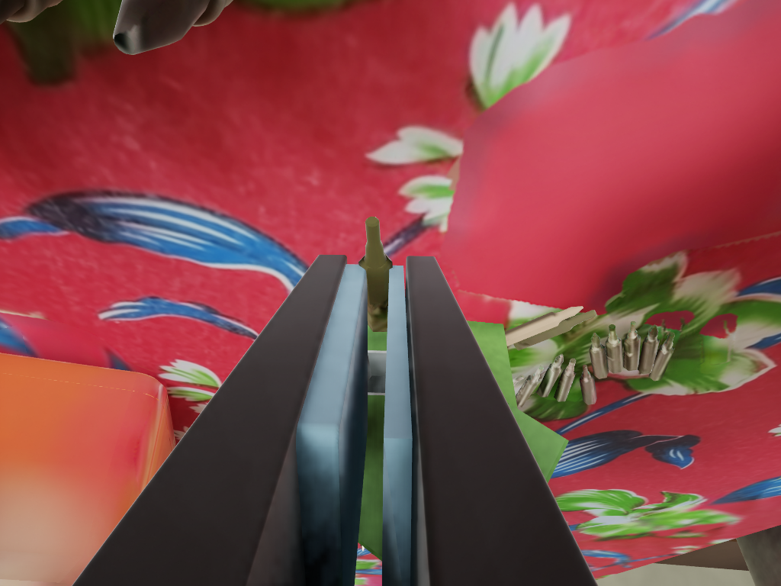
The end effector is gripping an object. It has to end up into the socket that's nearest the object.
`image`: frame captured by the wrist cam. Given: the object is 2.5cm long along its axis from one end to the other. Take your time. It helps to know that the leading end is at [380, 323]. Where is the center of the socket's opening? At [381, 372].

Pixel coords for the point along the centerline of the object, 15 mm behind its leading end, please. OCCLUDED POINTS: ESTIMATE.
[376, 268]
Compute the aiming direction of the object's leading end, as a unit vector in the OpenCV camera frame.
[0.02, 0.57, 0.82]
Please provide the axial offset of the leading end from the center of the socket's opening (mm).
14.9
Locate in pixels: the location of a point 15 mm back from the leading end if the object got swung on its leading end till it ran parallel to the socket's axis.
[376, 280]
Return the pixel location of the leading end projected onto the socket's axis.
[377, 344]
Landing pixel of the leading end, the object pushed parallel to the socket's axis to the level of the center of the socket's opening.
[383, 354]
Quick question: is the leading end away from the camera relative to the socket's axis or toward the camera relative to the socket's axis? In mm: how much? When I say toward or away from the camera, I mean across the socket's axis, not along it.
3.7 mm away
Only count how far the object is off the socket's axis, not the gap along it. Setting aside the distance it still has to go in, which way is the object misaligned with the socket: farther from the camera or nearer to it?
Farther
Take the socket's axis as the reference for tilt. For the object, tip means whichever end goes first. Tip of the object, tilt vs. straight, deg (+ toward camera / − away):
8°
